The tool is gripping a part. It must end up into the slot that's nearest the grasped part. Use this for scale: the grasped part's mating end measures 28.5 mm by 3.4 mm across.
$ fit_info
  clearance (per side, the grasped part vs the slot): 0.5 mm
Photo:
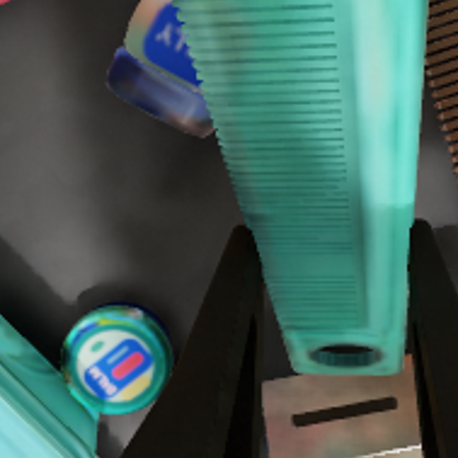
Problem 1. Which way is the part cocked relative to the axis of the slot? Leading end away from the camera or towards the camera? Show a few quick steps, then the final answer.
If it were straight, the part would be seen about 43° from end-on
It's seen about 17° from end-on
Its back end leans 43 - 17 = 26° towards the camera, so its leading end points away from the camera
Answer: away
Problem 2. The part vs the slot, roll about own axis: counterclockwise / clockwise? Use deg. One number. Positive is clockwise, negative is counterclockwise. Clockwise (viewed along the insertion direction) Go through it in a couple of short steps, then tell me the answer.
Across its leading end, its midline runs from (296, 368) to (401, 369)
Matched to the slot, that would run from (296, 379) to (399, 358)
So it's rolled about 12° clockwise
Answer: +12
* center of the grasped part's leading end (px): (348, 368)
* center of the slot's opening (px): (344, 411)
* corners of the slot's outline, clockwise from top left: (290, 415), (395, 395), (399, 408), (292, 428)
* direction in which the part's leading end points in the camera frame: [0.14, 0.52, 0.84]
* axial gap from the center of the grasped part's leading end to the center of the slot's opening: 16.3 mm
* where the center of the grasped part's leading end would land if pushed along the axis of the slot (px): (354, 410)
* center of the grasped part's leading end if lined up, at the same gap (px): (338, 370)
